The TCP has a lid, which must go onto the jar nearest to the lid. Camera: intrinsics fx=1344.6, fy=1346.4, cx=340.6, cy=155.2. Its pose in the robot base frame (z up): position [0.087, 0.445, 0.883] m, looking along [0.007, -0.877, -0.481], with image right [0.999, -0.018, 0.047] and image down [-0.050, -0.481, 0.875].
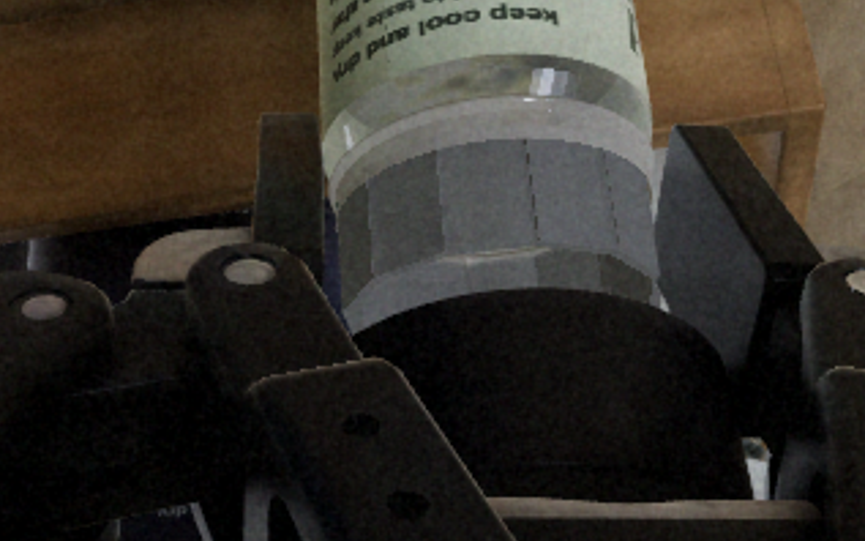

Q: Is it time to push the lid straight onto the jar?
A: No. Swing the lid's tail end 12 degrees away from the camera, pivoting on its leading end. Shift the lid 20.3 mm away from the camera. Then guide it straight on.

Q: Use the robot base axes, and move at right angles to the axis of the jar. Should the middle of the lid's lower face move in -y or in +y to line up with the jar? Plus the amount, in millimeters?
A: -y, 20.1 mm

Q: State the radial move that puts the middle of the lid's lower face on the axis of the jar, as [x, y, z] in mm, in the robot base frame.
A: [3.3, -20.1, 0.0]

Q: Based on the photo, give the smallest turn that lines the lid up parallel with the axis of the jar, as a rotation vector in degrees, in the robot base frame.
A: [12, 1, 0]

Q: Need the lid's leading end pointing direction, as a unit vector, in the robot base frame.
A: [0.02, -0.20, -0.98]
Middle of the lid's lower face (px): (508, 410)
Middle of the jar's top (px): (504, 310)
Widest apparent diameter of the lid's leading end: 433 px
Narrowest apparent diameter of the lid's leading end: 219 px
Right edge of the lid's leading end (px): (728, 389)
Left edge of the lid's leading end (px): (296, 429)
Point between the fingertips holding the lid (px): (484, 183)
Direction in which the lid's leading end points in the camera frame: [-0.02, -0.76, 0.65]
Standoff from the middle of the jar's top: 20.2 mm
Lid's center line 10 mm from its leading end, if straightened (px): (518, 498)
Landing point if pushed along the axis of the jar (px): (491, 248)
